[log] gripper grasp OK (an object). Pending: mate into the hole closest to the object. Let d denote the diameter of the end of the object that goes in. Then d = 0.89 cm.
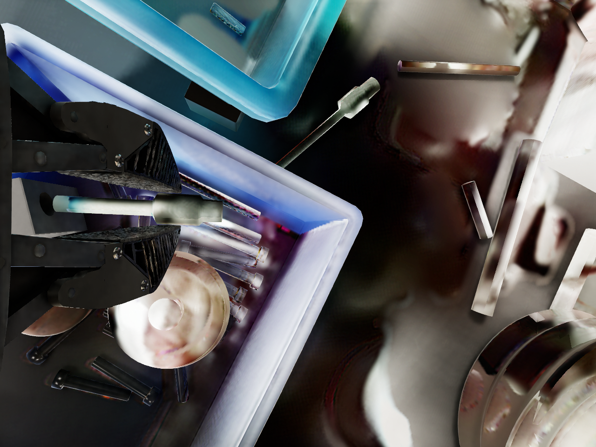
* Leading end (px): (57, 203)
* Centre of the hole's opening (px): (47, 204)
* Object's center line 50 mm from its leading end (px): (153, 208)
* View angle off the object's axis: 63 degrees
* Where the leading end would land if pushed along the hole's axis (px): (49, 205)
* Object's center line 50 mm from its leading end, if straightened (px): (151, 185)

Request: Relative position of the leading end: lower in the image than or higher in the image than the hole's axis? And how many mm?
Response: Lower, 0.7 mm

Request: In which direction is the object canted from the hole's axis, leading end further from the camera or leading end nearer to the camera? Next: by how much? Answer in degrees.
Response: Further, 2 degrees

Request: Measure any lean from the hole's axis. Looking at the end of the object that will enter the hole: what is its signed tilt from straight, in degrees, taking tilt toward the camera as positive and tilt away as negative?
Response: -2°

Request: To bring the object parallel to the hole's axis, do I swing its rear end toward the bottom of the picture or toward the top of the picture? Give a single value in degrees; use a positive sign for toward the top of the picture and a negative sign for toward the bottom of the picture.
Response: 15
